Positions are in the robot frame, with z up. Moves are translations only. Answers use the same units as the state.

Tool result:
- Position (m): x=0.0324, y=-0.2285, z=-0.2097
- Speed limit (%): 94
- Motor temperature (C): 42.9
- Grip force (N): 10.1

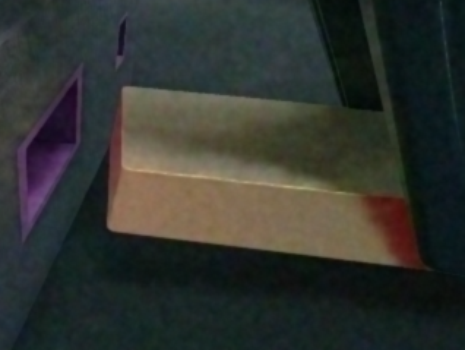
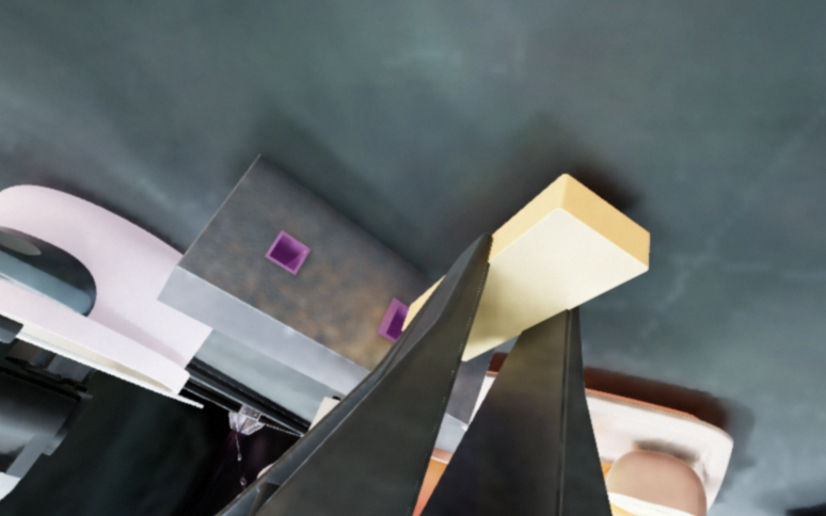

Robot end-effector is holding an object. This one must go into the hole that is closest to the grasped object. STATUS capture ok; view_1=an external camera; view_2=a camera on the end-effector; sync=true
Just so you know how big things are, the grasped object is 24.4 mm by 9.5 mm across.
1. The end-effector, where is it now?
x=0.0324, y=-0.2285, z=-0.2097
